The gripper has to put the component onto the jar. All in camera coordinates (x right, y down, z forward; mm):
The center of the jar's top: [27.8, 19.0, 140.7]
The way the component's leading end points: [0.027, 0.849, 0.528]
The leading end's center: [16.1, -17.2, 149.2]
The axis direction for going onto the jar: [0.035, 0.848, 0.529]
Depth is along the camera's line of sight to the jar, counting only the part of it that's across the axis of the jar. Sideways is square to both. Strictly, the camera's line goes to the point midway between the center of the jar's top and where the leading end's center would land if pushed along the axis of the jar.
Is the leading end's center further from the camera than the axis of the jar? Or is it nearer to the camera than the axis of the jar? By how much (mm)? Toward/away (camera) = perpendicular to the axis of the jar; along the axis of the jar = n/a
further, 24 mm

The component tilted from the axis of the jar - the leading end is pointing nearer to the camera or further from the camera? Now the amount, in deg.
0°

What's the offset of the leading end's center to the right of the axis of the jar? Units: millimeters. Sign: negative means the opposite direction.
-15

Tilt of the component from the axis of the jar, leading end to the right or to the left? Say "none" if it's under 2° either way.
none
